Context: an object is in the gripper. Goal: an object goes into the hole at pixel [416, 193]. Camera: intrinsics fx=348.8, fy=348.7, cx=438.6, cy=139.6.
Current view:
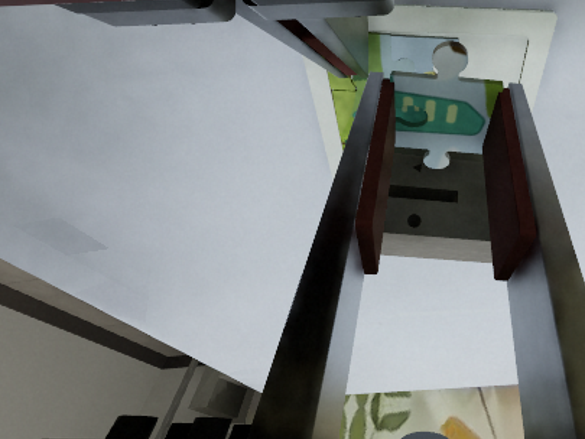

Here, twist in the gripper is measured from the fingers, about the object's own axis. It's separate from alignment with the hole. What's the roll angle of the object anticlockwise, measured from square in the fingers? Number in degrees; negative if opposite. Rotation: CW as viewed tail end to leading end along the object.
-1.3
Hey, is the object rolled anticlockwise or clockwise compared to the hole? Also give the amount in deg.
0.7° clockwise
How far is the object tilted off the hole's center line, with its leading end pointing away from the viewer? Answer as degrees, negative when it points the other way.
-5.2
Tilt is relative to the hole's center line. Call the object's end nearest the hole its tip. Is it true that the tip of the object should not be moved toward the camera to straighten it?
Yes
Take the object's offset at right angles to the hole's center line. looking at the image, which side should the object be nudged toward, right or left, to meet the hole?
left
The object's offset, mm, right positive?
4.6 mm
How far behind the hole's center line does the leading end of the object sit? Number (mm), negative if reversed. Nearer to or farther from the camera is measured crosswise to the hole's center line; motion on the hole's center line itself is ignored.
2.5
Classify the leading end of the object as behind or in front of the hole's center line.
Behind
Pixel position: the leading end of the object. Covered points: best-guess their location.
[435, 166]
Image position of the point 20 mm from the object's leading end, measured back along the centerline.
[440, 127]
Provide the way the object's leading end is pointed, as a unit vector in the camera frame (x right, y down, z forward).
[-0.09, 0.63, 0.77]
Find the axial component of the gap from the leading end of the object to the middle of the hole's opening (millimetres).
18.3
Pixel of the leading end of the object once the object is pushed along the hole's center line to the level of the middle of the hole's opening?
[429, 189]
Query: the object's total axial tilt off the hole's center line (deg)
6.3
